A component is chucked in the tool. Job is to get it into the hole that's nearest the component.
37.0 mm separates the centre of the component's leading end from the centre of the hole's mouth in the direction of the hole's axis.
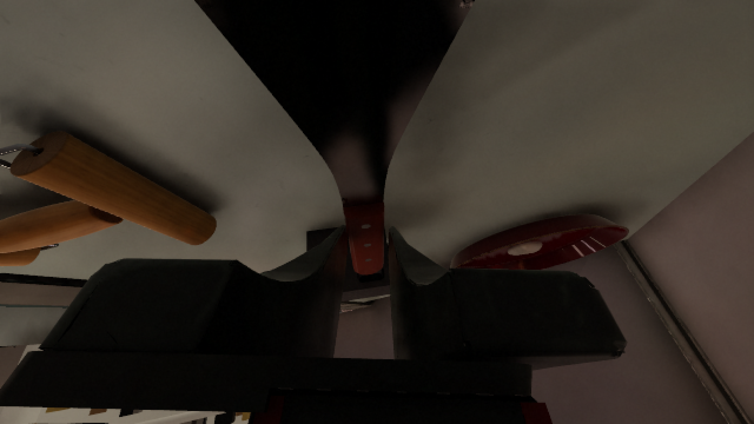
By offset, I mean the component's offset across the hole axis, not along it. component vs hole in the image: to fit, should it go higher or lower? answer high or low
high
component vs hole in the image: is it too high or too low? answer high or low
low
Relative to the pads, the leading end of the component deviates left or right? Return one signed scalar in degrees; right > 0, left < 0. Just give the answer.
0
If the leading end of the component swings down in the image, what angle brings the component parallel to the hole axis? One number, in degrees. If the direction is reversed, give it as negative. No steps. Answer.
-1
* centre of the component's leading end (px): (368, 266)
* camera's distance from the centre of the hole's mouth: 26.7 cm
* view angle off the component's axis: 17 deg
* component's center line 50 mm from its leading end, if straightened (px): (366, 248)
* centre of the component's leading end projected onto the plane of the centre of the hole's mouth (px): (369, 276)
